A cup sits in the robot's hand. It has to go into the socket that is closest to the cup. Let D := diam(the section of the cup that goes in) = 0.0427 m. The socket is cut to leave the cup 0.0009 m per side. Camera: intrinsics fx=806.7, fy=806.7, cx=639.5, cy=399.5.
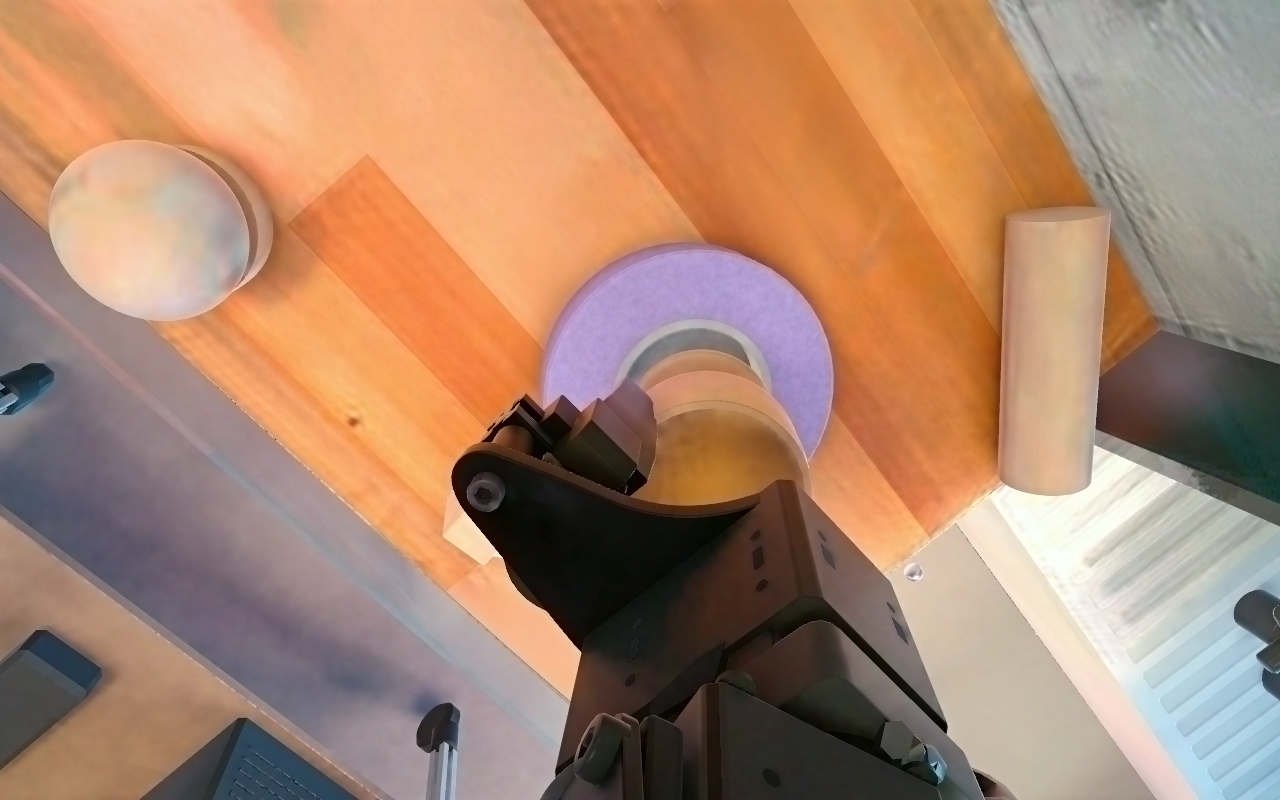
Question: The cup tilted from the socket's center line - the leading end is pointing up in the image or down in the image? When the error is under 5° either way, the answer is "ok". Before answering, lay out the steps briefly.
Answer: Leading end at [700, 420]
50 mm back along its center line: [708, 488]
If it were straight, that would be at [751, 491]
The difference has a component of 4.3 px up in the image
At about 3.93 px/mm, that's 4.3 / 3.93 = 1.1 mm
Its rear end leans asin(1.1 / 50) = 1° that way, so its leading end points down in the image
Final answer: ok
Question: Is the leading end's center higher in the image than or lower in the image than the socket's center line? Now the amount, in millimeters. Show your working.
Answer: Leading end at [700, 420], socket at [692, 399]
Gap along the axis ≈ 10.6 mm
Pushed straight in, it lands at [692, 408]
Its miss has a component of 9.0 px down in the image
Scale that way ≈ 3.13 px/mm
Offset = 9.0 / 3.13 = 2.9 mm
Final answer: 2.9 mm lower
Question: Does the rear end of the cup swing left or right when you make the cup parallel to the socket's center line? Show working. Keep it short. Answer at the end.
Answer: Leading end at [700, 420]
50 mm back along its center line: [708, 488]
If it were straight, that would be at [751, 491]
The difference has a component of 41.7 px left
At about 4.16 px/mm, that's 41.7 / 4.16 = 10.0 mm
Its rear end leans asin(10.0 / 50) = 12° that way, so its leading end points right
Final answer: Right
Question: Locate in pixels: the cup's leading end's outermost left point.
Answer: [627, 419]
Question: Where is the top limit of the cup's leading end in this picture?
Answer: [702, 348]
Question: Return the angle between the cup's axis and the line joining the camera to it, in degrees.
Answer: 19
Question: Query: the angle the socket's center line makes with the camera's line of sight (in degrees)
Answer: 23
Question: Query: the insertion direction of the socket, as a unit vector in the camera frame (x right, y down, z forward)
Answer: [-0.17, -0.31, 0.94]
